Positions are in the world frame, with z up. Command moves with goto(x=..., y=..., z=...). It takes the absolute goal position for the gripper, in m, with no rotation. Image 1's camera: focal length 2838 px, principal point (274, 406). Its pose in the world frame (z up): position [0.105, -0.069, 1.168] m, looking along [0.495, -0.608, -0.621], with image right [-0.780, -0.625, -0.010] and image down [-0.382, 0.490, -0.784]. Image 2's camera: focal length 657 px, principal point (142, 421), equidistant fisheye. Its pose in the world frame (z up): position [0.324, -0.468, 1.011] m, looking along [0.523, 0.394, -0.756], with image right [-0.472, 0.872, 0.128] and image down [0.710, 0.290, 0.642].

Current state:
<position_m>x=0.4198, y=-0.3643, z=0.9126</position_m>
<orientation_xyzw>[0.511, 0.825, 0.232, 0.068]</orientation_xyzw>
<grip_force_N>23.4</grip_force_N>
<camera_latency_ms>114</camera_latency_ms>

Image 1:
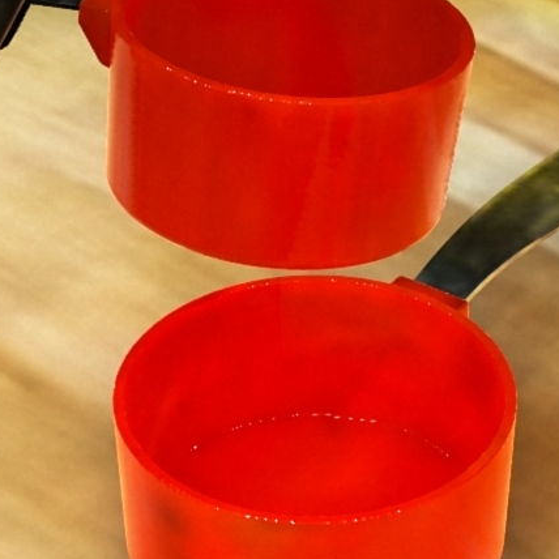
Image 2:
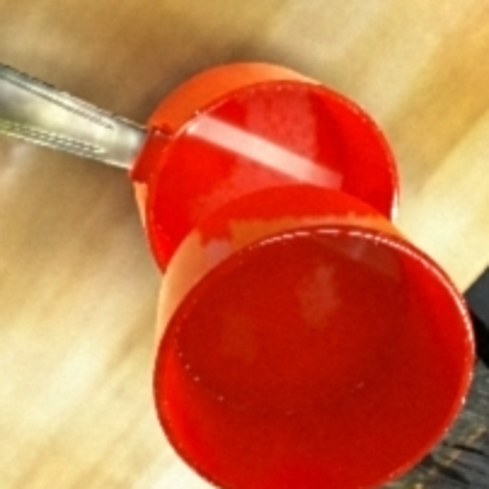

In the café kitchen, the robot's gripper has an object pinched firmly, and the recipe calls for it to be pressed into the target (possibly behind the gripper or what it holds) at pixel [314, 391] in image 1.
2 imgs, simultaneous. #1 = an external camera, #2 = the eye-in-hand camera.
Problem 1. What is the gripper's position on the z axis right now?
0.9126

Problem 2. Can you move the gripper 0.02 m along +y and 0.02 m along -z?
goto(x=0.4198, y=-0.3443, z=0.8926)

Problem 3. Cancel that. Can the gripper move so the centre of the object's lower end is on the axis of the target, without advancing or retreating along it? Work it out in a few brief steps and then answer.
Now at x=0.4198, y=-0.3643, z=0.9126
Move by x=-0.0114, y=0.0031, z=0.0000
x: 0.4198 - 0.0114 = 0.4084
y: -0.3643 + 0.0031 = -0.3612
z: 0.9126 + 0.0000 = 0.9126
So: goto(x=0.4084, y=-0.3612, z=0.9126)
